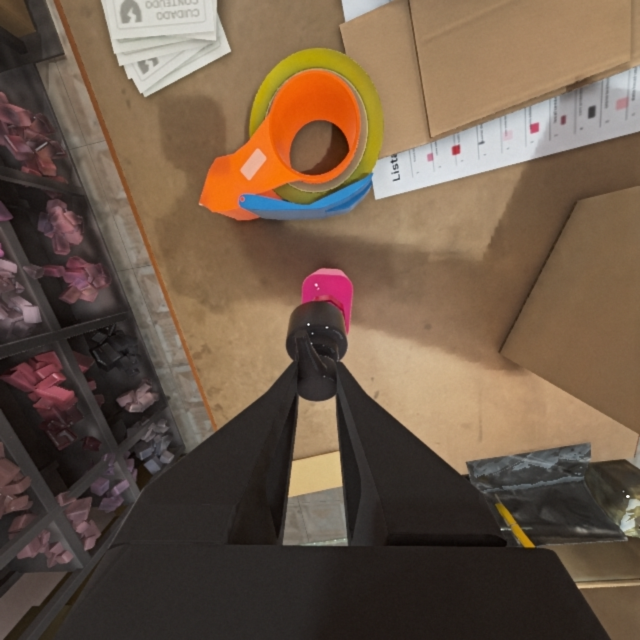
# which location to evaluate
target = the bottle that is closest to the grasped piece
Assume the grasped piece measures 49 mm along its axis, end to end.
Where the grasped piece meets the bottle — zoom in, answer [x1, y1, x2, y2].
[240, 270, 410, 440]
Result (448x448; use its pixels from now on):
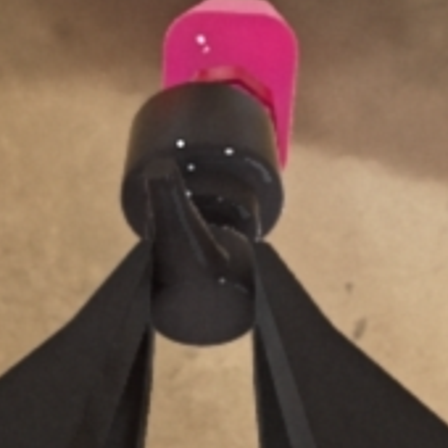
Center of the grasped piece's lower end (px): (202, 142)
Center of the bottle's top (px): (222, 133)
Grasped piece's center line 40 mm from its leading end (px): (203, 274)
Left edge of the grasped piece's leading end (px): (128, 133)
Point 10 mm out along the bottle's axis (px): (221, 144)
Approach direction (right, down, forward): [0.06, -0.27, 0.96]
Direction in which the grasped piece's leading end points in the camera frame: [-0.02, -0.60, 0.80]
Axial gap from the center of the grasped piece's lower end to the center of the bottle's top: 9.1 mm
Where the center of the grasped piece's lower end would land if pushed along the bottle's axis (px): (204, 132)
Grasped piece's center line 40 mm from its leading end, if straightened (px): (184, 208)
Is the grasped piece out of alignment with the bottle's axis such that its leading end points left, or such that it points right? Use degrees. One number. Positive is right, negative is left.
-8
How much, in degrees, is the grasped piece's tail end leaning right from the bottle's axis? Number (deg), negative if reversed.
8
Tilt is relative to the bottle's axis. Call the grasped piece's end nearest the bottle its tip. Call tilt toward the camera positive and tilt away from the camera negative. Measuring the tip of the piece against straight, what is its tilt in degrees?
+20°
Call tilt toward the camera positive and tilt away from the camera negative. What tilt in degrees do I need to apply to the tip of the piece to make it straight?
-20°
